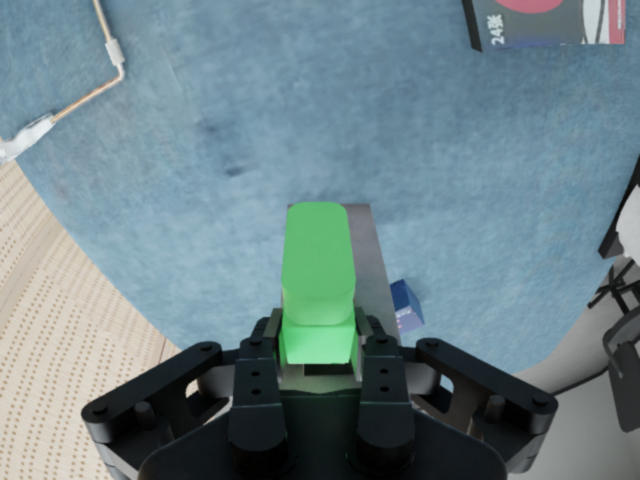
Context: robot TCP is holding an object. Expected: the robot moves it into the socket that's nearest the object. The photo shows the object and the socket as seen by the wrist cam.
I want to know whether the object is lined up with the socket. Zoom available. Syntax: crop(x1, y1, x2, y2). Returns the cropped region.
crop(210, 210, 430, 430)
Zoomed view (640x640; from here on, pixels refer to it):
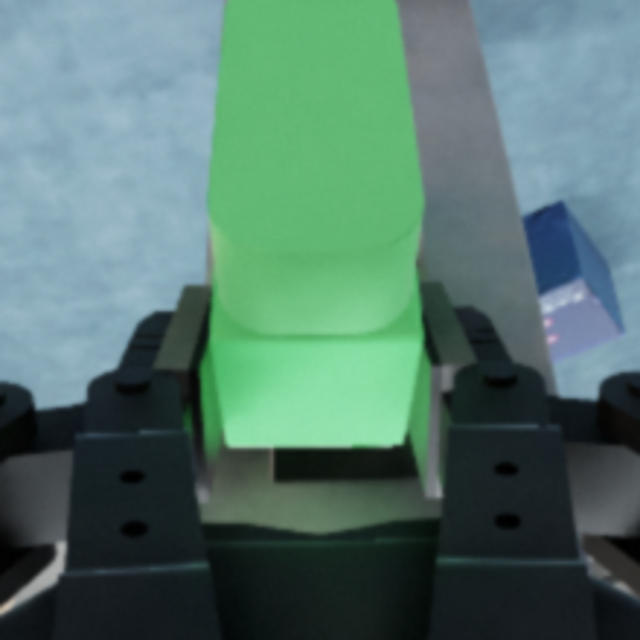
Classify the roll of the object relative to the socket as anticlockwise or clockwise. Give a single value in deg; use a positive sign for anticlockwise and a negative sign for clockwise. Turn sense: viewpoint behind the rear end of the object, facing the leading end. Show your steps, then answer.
Across its leading end, its midline runs from (232,303) to (393,302)
Matched to the socket, that would run from (232,304) to (393,301)
So it's rolled about 1° clockwise
Answer: -1
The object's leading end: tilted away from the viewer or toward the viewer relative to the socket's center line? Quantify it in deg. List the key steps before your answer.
If it were straight, the object would be seen about 33° from end-on
It's seen about 34° from end-on
Its rear end leans 34 - 33 = 1° away from the viewer, so its leading end points toward the viewer
Answer: 1 deg toward
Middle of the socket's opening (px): (353,330)
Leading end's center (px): (312,303)
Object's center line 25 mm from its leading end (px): (314,222)
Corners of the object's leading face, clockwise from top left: (238,184), (382,183), (405,447), (226,449)
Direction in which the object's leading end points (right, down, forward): [-0.02, 0.74, 0.67]
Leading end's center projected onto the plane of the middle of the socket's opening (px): (312,316)
